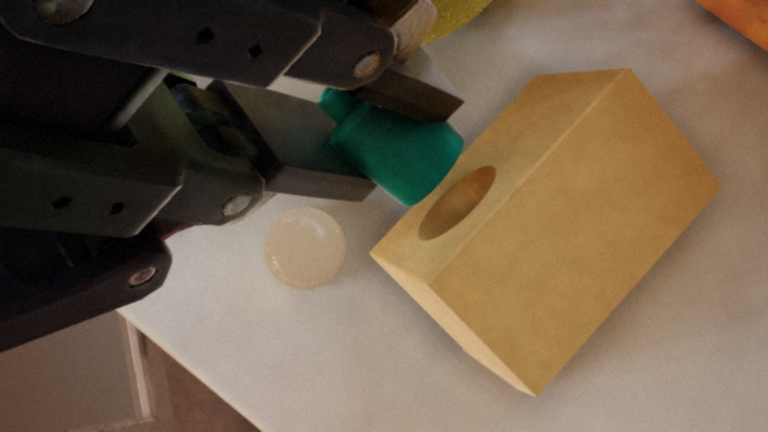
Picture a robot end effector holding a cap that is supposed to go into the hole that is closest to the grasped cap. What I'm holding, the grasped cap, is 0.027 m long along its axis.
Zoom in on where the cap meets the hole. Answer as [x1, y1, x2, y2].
[300, 0, 600, 300]
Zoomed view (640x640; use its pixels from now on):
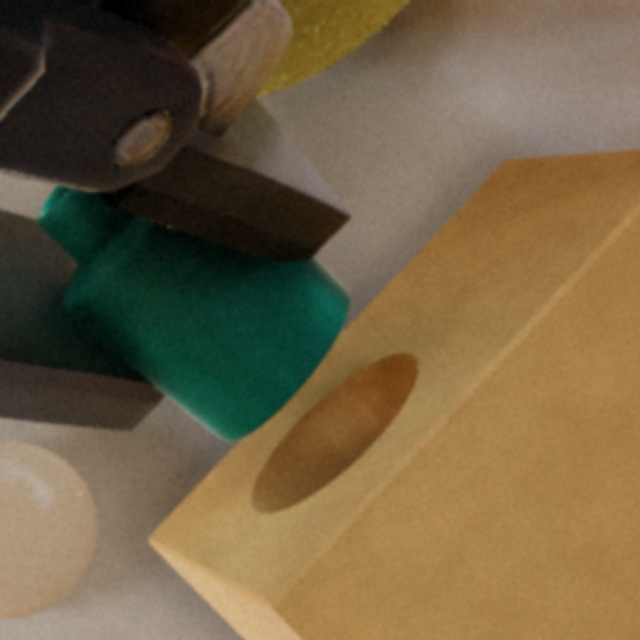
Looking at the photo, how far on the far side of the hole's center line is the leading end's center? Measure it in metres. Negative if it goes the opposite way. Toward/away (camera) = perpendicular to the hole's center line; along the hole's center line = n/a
0.006
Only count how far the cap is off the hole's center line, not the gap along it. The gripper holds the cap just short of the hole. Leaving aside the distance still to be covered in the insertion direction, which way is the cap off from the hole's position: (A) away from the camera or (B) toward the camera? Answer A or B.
A
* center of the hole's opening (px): x=334, y=432
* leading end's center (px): x=289, y=368
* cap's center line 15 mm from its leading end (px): x=172, y=264
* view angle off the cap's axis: 73.6°
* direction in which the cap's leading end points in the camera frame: [0.73, 0.62, 0.27]
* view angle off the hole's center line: 70.0°
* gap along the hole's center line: 0.006 m
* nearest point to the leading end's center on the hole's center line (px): x=294, y=389
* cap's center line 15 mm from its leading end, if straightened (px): x=183, y=253
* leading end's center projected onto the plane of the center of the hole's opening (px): x=327, y=409
